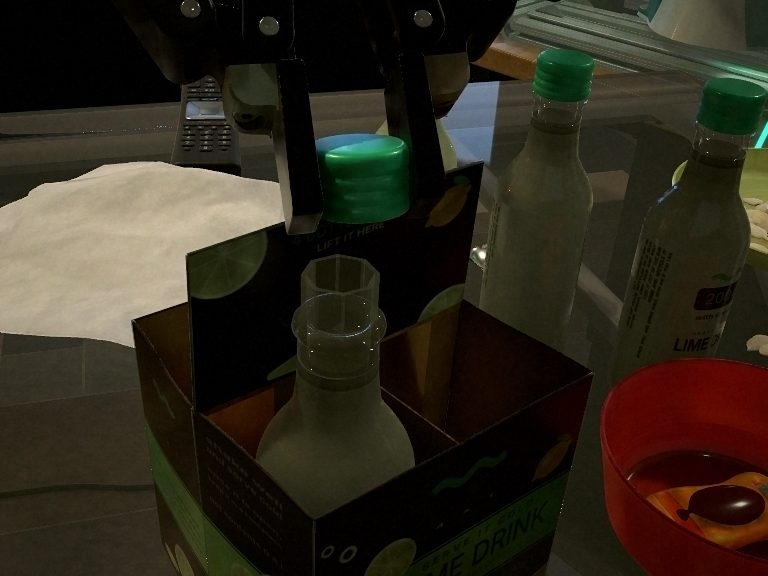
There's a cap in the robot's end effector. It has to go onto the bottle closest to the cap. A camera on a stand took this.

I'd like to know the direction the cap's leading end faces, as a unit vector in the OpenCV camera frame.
[0.02, 0.93, 0.38]

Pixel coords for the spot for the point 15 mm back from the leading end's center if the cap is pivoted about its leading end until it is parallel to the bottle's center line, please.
[361, 154]

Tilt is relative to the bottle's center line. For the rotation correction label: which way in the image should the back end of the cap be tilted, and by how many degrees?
Right, 4°

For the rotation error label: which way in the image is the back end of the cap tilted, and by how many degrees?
Left, 4°

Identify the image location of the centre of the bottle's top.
[340, 274]

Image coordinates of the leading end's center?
[359, 209]

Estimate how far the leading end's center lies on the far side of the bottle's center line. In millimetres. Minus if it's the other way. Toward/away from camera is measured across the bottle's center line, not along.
3.8

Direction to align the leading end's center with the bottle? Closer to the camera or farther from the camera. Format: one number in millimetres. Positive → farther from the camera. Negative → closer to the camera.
-3.8

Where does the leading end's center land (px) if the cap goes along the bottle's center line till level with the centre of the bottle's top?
[357, 267]

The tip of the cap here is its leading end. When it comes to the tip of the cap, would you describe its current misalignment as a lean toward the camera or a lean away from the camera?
Toward

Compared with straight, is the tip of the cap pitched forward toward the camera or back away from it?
The tip is pitched forward toward the camera.

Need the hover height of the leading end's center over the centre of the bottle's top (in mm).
17.3 mm

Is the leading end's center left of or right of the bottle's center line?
Right

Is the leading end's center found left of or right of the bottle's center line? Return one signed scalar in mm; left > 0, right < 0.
-4.3

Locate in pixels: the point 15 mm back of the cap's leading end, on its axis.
[357, 150]

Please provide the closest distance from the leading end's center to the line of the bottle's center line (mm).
5.7 mm
